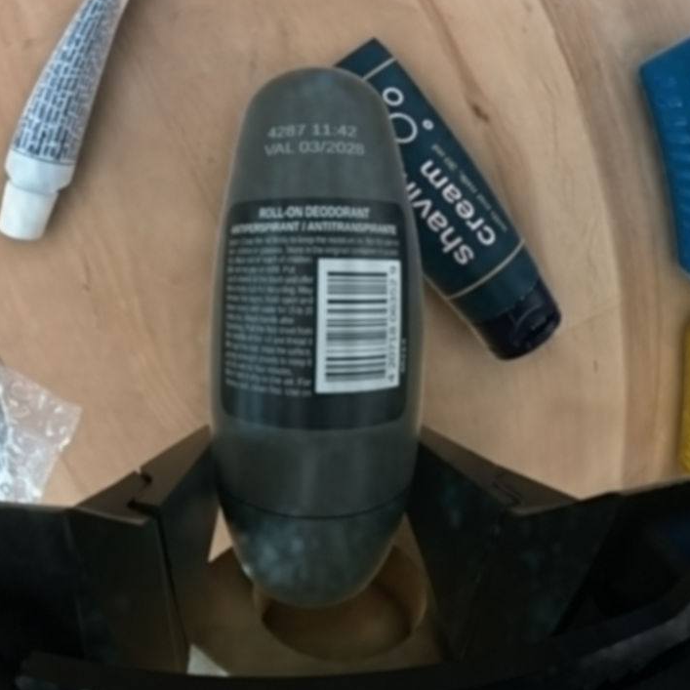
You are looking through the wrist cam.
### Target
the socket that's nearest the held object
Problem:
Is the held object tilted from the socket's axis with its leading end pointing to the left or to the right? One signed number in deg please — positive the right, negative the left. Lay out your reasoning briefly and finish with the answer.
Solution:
Leading end at [310, 567]
50 mm back along its center line: [315, 377]
If it were straight, that would be at [315, 389]
The difference has a component of 1.3 px to the left
At about 5.01 px/mm, that's 1.3 / 5.01 = 0.3 mm
Its back end leans asin(0.3 / 50) = 0° that way
So: 0
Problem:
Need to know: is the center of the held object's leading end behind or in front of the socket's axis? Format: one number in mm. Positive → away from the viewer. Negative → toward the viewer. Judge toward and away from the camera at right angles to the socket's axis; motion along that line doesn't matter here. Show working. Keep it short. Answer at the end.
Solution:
Leading end at [310, 567], socket at [340, 587]
Gap along the axis ≈ 2.2 mm
Pushed straight in, it lands at [310, 572]
Its miss has a component of 13.2 px away from the viewer
Scale that way ≈ 2.93 px/mm
Offset = 13.2 / 2.93 = 4.5 mm
So: 4.5
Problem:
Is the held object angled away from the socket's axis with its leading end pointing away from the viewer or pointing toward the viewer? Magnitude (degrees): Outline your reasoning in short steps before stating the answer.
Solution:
Leading end at [310, 567]
50 mm back along its center line: [315, 377]
If it were straight, that would be at [315, 389]
The difference has a component of 14.2 px away from the viewer
At about 2.08 px/mm, that's 14.2 / 2.08 = 6.8 mm
Its back end leans asin(6.8 / 50) = 8° that way, so its leading end points toward the viewer
So: 8° toward
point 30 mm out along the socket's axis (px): [350, 496]
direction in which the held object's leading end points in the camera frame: [0.01, 0.96, 0.28]
